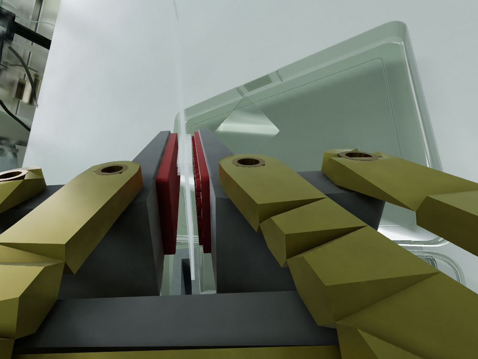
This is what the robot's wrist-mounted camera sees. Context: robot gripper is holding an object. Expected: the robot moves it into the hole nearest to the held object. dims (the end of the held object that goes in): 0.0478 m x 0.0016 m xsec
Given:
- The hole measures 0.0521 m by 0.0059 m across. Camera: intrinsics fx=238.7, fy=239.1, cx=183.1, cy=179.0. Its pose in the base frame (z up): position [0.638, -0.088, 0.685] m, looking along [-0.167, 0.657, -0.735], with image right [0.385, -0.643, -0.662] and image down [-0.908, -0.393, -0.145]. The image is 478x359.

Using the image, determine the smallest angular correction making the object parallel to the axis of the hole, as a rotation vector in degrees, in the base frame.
[-1, 0, 1]
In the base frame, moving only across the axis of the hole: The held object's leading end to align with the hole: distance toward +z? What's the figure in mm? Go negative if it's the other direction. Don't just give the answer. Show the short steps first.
Move to the right ≈ -5.8 mm, along [0.47, -0.59, -0.65]
Move further from the camera ≈ -11.3 mm, along [0.17, 0.79, -0.59]
z: -5.8 × -0.65 + -11.3 × -0.59 = 10.4 mm
Answer: 10.4
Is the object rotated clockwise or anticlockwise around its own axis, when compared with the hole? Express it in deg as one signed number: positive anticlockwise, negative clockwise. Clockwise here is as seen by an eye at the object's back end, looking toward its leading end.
-1
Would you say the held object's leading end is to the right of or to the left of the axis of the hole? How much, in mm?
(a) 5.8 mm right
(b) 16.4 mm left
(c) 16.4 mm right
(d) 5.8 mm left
a
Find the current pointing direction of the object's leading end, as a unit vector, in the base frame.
[-0.87, -0.15, -0.48]
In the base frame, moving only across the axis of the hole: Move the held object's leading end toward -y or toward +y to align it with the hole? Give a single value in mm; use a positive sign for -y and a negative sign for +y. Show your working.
Move to the right ≈ -5.8 mm, along [0.47, -0.59, -0.65]
Move further from the camera ≈ -11.3 mm, along [0.17, 0.79, -0.59]
y: -5.8 × -0.59 + -11.3 × 0.79 = -5.5 mm
Answer: 5.5
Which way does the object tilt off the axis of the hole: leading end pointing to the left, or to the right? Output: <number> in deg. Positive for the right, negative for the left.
-1
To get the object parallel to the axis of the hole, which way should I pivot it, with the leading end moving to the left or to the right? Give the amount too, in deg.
1° right
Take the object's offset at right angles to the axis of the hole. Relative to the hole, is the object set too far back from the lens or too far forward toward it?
Too far back from the lens, 11.3 mm.
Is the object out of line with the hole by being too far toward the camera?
No
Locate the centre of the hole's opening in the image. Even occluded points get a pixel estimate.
(186, 291)
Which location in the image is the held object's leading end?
(192, 247)
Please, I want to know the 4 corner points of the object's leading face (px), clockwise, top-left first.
(190, 222), (193, 222), (194, 281), (191, 281)
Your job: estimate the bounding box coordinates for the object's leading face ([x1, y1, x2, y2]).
[190, 222, 194, 281]
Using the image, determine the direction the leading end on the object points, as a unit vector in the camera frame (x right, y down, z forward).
[0.08, 0.91, 0.40]
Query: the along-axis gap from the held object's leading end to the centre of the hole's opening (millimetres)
20.1
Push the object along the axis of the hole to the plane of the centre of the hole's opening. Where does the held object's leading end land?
(194, 275)
